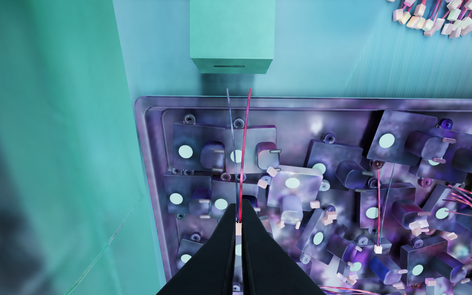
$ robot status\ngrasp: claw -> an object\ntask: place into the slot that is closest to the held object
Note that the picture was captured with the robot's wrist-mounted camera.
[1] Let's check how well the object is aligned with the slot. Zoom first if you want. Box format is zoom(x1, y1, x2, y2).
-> zoom(170, 50, 320, 200)
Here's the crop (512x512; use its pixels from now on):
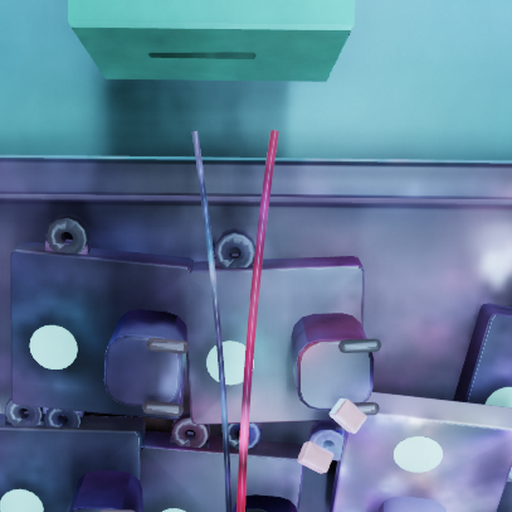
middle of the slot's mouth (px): (202, 55)
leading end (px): (235, 130)
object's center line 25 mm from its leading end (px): (233, 303)
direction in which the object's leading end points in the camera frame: [0.01, -1.00, -0.03]
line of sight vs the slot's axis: 75°
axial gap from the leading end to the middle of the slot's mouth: 0.0091 m
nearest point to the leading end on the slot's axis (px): (201, 123)

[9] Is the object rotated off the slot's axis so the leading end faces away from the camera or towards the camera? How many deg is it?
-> 3° away

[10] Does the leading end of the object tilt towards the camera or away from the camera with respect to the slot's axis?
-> away

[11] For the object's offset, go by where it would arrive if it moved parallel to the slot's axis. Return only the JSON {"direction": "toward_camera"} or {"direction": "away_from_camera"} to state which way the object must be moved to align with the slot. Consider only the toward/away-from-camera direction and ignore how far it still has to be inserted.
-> {"direction": "toward_camera"}

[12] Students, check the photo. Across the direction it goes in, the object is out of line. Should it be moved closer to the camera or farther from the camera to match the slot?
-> Closer
